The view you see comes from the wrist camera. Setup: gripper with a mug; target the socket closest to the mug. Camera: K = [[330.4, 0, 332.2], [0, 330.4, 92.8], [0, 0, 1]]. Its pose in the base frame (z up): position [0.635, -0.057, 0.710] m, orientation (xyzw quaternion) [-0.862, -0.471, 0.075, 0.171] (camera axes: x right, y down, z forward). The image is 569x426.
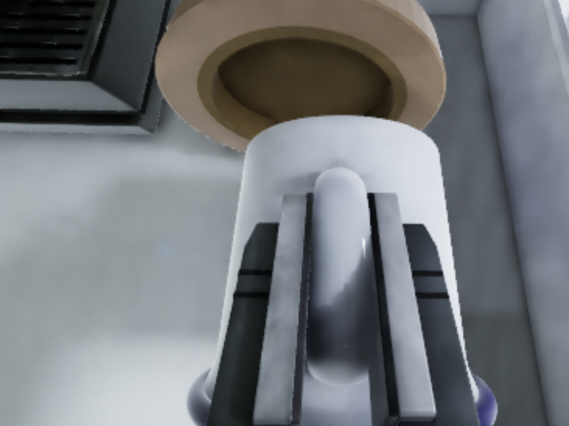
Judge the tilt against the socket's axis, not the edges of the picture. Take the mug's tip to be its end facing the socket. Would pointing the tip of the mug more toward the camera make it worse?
Yes
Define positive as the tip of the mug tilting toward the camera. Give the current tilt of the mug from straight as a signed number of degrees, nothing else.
9
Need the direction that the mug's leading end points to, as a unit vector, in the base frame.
[-0.82, 0.56, -0.11]
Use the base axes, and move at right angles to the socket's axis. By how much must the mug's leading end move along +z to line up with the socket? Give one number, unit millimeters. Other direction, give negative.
4.9
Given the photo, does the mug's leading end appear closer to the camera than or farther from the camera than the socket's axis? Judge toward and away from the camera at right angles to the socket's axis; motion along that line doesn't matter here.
Farther
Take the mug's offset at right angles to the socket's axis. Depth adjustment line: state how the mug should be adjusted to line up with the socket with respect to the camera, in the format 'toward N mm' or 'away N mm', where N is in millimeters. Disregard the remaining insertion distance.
toward 4.9 mm
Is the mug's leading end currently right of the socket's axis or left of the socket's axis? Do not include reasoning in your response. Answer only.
Right
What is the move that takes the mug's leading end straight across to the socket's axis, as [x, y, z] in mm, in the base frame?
[-11.1, -13.9, 4.9]
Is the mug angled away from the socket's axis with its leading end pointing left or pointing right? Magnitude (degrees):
0 degrees
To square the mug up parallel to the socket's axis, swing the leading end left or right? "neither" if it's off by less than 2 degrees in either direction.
neither
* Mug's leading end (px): (341, 148)
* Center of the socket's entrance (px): (303, 104)
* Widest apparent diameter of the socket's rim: 184 px
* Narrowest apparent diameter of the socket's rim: 108 px
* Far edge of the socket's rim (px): (305, 146)
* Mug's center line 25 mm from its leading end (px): (341, 208)
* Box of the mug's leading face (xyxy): [253, 112, 431, 171]
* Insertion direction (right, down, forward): [0.01, -0.80, 0.61]
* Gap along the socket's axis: 19.6 mm
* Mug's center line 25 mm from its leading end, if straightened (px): (341, 205)
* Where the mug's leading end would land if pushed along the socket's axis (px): (341, 111)
